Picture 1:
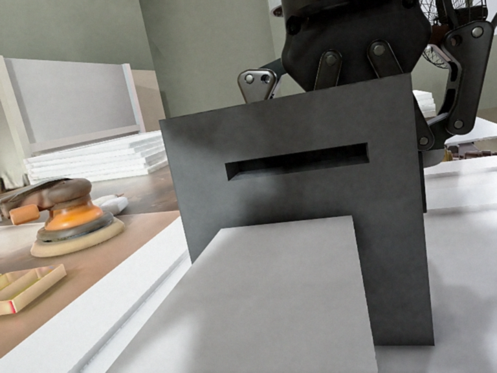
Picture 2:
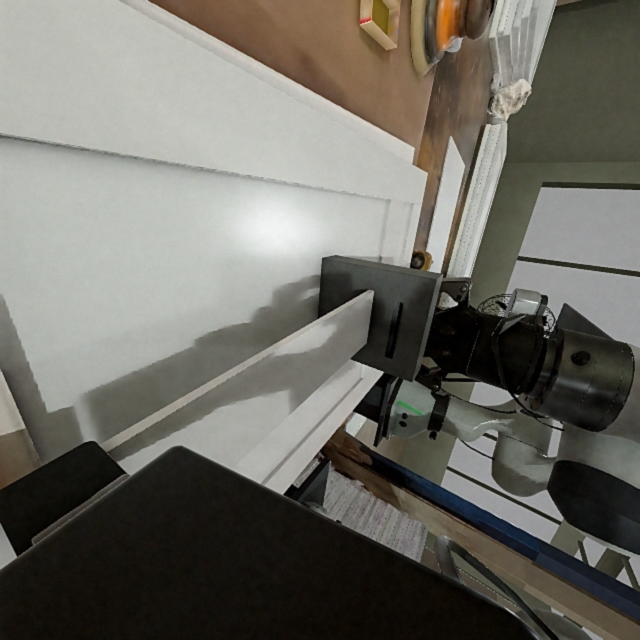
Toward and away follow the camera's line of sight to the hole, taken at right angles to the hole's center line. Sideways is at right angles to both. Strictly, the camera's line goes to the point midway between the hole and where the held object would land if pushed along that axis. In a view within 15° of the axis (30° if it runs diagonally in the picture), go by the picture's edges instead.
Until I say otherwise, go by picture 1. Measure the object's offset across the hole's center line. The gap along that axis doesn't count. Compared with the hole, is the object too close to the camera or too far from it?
Too far
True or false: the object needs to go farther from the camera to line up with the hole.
False
